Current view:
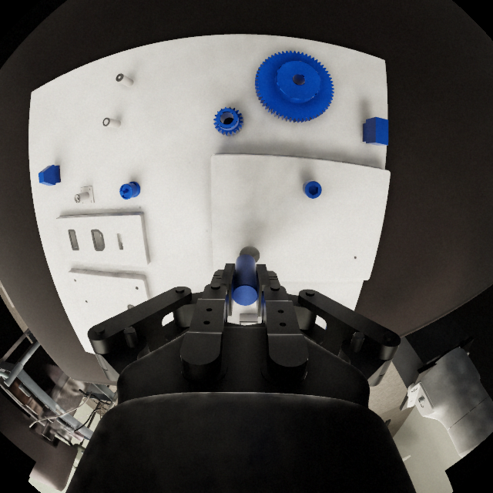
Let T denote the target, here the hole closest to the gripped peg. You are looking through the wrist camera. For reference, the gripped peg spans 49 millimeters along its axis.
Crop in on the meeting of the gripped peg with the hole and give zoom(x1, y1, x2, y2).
zoom(190, 220, 290, 320)
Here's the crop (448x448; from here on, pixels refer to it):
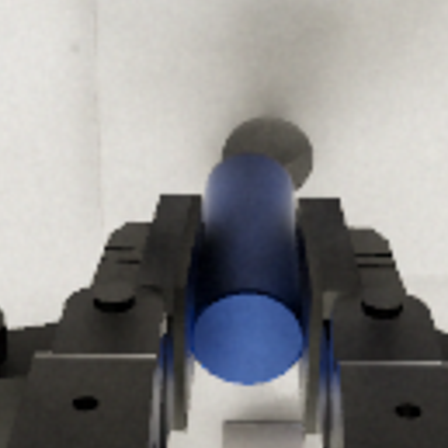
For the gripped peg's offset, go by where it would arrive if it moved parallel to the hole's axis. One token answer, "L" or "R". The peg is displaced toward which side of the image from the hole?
L
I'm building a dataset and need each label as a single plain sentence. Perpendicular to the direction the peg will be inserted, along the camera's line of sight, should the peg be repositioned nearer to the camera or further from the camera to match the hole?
It should be repositioned nearer to the camera.
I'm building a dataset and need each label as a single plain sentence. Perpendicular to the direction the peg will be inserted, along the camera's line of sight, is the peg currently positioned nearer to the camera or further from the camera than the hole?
It is positioned further from the camera.
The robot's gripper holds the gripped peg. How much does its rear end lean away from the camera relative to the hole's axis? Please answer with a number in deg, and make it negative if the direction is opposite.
-1
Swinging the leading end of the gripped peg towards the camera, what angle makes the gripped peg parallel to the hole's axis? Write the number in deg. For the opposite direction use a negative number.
1
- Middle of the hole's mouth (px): [267, 159]
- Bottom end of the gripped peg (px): [249, 191]
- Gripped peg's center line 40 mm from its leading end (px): [247, 306]
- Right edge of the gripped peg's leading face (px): [293, 191]
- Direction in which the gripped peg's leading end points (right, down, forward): [0.00, -0.36, 0.93]
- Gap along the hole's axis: 4.1 mm
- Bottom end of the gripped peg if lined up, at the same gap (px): [267, 168]
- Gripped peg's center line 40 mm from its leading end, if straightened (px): [245, 311]
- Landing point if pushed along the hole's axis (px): [249, 181]
